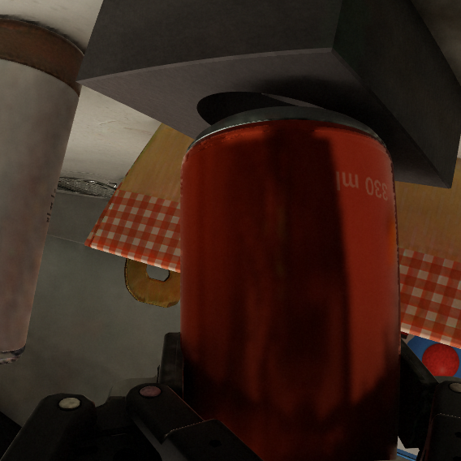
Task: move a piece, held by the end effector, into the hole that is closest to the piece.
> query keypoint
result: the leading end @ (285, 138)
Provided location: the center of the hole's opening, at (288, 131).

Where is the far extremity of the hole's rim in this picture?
(282, 155)

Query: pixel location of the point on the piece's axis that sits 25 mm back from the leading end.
(288, 215)

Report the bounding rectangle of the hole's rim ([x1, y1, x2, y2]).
[196, 91, 381, 165]

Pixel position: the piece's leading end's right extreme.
(369, 141)

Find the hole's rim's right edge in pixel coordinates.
(379, 158)

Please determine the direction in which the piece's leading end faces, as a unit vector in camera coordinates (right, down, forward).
[0.00, -1.00, 0.02]

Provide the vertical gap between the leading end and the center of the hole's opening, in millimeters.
9.3

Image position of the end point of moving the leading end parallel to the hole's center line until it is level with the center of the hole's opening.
(291, 112)

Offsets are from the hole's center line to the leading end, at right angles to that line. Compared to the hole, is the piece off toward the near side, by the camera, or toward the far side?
Toward the near side, 21.3 mm.

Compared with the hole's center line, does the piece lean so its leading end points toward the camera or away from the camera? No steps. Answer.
Away

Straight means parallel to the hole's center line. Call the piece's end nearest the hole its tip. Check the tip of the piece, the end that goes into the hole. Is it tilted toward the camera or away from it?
Away from it

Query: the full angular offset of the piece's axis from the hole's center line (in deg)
17
